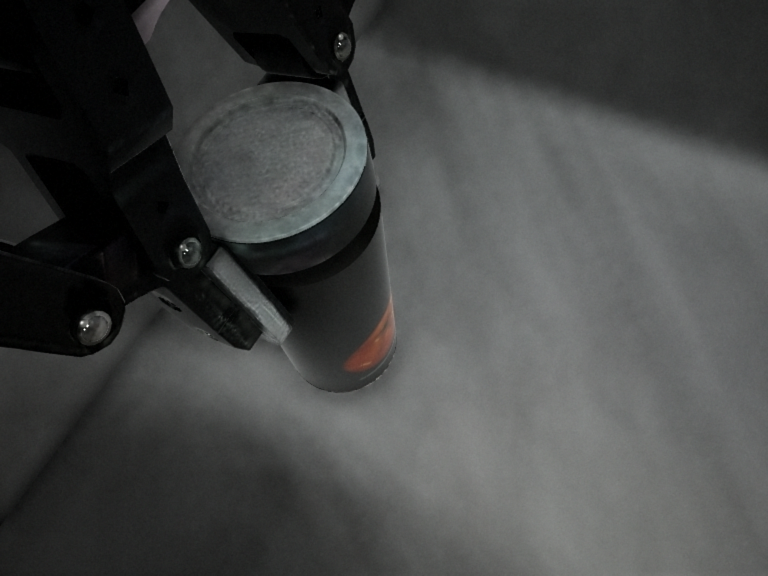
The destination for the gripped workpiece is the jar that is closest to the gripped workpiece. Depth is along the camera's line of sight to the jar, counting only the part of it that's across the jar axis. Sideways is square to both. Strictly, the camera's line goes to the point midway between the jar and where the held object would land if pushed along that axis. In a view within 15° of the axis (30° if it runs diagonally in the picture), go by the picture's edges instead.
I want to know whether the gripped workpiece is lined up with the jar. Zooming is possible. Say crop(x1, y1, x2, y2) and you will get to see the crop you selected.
crop(130, 100, 460, 430)
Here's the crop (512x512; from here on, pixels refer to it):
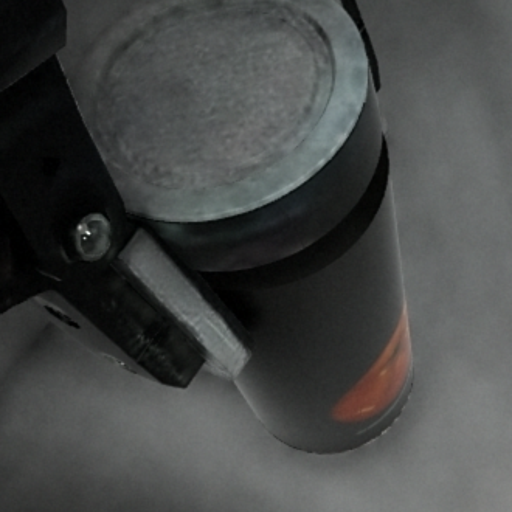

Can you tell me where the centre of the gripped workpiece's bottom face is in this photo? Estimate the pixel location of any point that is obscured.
[239, 145]

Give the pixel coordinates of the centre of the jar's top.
[255, 169]

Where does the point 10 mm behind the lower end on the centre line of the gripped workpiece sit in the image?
[217, 98]

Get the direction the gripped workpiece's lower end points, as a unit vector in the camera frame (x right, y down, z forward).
[0.13, 0.46, 0.88]

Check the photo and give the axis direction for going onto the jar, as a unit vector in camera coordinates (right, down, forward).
[0.06, 0.43, 0.90]

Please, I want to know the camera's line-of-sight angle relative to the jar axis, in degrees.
36 deg

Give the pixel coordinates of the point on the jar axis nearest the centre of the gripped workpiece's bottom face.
[243, 135]

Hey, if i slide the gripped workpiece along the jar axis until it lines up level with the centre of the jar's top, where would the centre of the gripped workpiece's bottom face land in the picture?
[252, 179]

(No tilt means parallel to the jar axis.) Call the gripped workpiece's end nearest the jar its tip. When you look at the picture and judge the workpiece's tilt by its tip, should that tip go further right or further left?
The tip should go further left.

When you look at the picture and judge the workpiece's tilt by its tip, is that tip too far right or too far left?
The tip is too far right.

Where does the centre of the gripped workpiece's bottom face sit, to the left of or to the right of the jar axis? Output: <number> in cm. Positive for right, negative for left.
-0.09

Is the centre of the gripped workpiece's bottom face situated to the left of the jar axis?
Yes

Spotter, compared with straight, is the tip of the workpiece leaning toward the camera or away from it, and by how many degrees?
Toward the camera, 3°

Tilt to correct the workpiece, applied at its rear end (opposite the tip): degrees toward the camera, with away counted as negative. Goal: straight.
3°

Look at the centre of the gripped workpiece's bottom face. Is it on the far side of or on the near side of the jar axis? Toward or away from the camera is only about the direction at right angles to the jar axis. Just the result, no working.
Near side
